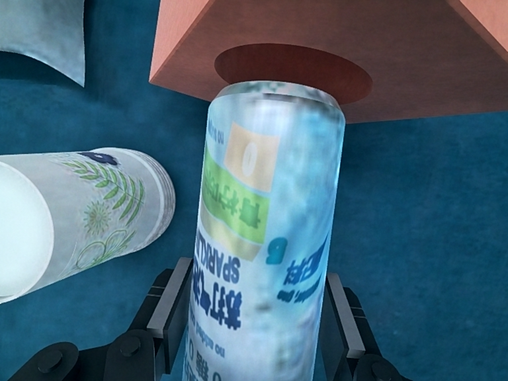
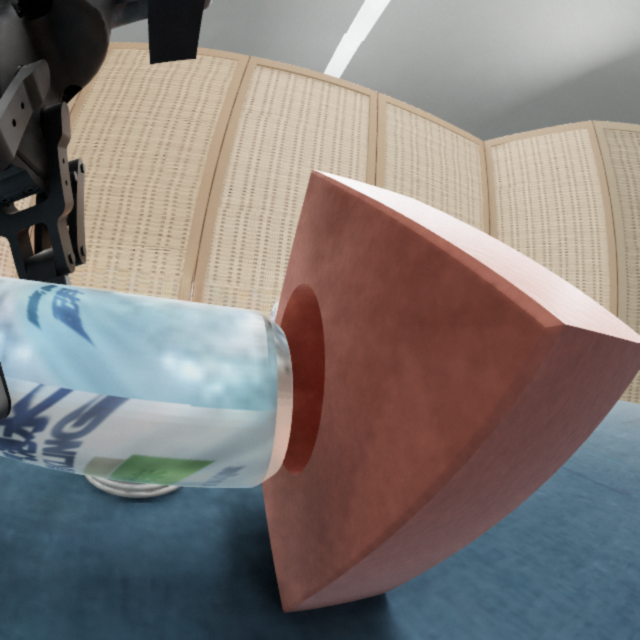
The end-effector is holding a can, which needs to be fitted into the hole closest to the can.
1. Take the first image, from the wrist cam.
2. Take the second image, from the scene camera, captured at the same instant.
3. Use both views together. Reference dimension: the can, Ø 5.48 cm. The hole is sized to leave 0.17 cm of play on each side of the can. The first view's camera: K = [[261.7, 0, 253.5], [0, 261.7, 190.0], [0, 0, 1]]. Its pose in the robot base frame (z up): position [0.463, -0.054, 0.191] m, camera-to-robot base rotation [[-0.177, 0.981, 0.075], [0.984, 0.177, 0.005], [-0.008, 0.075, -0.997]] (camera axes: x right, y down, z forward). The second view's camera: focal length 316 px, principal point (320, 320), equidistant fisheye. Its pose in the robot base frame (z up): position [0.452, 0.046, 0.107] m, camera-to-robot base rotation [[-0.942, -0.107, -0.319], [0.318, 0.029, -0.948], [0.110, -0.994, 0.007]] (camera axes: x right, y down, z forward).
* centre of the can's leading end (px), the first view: (277, 102)
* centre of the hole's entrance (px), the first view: (290, 82)
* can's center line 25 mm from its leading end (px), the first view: (270, 162)
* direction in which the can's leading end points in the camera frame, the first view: [0.11, -0.99, -0.06]
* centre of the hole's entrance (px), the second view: (291, 378)
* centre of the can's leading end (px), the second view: (269, 399)
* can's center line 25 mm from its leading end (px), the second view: (189, 394)
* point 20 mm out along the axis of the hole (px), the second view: (225, 373)
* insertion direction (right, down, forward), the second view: [0.94, 0.11, 0.32]
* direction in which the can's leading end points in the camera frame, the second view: [0.92, 0.12, 0.38]
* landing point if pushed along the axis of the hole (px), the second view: (286, 400)
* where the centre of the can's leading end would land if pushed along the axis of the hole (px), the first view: (280, 88)
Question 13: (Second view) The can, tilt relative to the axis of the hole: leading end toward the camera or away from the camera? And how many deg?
4° away
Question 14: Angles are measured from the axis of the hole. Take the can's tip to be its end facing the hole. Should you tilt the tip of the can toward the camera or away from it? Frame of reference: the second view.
toward
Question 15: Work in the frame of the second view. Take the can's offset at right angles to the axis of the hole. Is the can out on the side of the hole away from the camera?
Yes
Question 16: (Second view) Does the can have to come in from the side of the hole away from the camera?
Yes
